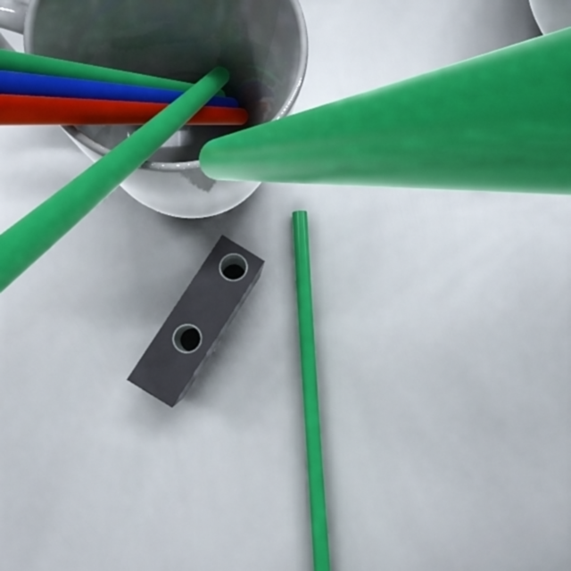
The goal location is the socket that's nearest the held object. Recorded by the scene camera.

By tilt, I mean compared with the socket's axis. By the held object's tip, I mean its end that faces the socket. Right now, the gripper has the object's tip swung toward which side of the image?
Left
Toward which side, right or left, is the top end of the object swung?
right
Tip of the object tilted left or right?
Left
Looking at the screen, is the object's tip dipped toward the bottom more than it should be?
No
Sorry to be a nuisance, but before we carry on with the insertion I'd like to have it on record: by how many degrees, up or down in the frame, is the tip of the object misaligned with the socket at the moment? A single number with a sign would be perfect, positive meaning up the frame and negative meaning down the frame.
+19°
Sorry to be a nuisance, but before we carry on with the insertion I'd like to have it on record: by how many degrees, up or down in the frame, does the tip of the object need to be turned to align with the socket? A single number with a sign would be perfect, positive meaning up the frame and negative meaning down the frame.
-19°
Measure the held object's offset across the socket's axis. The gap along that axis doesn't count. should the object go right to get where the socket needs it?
yes
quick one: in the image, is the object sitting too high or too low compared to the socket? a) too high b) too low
a
